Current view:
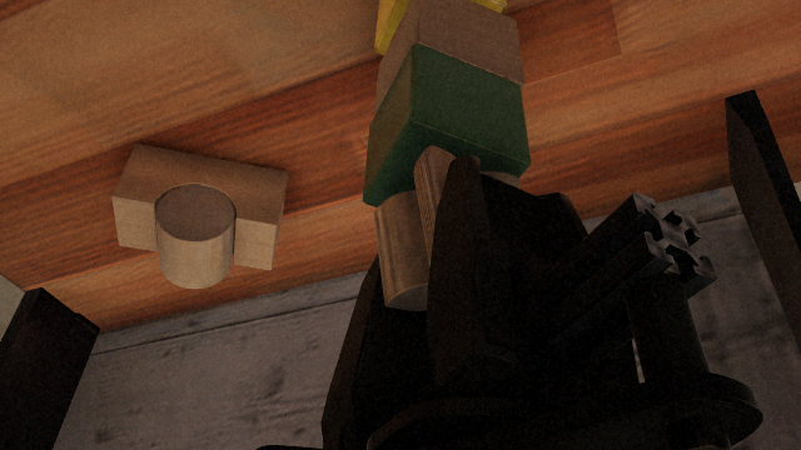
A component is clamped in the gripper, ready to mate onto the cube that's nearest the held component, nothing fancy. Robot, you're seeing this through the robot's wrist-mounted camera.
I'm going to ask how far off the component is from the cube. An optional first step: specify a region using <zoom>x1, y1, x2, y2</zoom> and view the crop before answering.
<zoom>320, 30, 630, 340</zoom>
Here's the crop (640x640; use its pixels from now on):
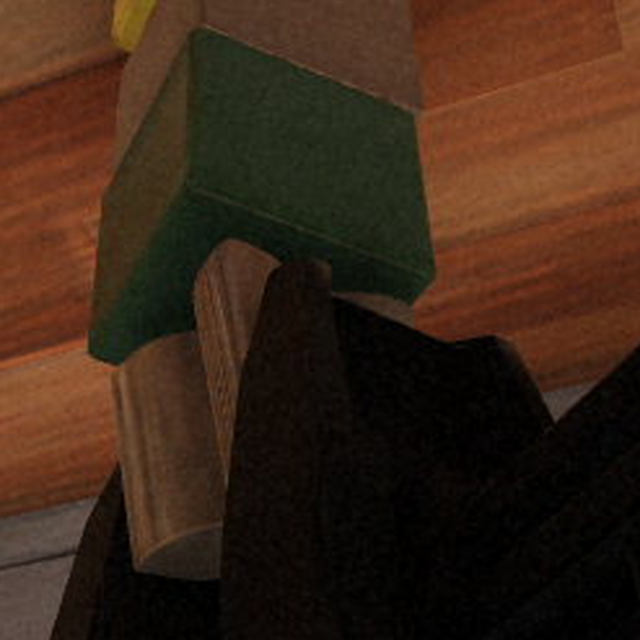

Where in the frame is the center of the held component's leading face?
[257, 341]

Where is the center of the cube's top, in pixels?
[255, 320]

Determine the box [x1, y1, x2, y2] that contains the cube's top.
[81, 180, 444, 435]

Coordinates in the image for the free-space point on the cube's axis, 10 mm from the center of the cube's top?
[256, 388]

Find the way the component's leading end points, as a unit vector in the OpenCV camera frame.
[-0.12, -0.79, 0.61]

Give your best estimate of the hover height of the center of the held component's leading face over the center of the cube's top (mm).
3.6

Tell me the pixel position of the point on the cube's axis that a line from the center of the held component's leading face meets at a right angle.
[255, 344]

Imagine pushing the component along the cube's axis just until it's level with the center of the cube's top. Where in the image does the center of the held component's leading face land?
[257, 317]

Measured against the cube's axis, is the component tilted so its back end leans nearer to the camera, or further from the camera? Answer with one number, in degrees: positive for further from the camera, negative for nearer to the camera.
+4

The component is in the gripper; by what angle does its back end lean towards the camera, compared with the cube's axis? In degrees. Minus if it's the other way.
-4

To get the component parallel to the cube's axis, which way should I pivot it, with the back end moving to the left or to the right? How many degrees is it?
9° left

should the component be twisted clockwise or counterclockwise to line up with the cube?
counterclockwise

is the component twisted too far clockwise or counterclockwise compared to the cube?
clockwise
